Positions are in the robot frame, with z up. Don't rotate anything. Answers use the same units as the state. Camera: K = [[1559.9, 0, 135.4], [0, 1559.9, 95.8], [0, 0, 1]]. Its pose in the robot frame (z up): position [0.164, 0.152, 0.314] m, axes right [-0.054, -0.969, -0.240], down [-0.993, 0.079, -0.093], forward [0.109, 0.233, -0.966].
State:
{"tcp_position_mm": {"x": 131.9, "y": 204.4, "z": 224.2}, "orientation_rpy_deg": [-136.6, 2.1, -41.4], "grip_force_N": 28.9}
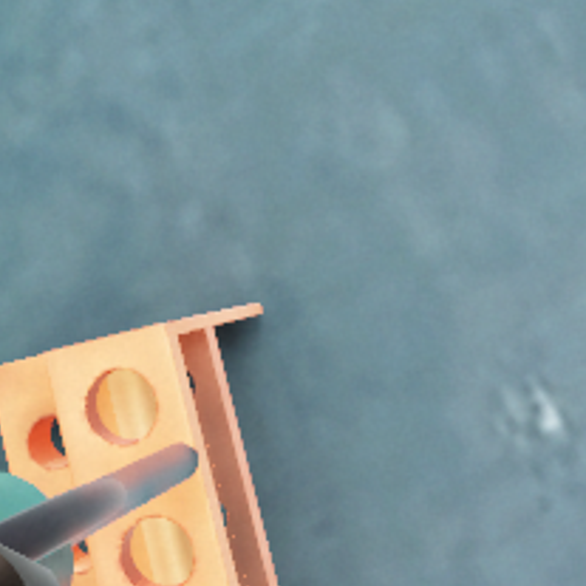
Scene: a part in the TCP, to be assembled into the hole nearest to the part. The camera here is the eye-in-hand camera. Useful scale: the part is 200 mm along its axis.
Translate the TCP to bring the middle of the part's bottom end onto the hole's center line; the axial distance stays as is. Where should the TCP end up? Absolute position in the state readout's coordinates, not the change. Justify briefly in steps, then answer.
Now at {"x": 131.9, "y": 204.4, "z": 224.2}
Move by {"x": 7.2, "y": 13.9, "z": 0.0}
x: 131.9 + 7.2 = 139.1
y: 204.4 + 13.9 = 218.3
z: 224.2 + 0.0 = 224.2
Answer: {"x": 139.1, "y": 218.3, "z": 224.2}
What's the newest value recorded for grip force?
28.9 N
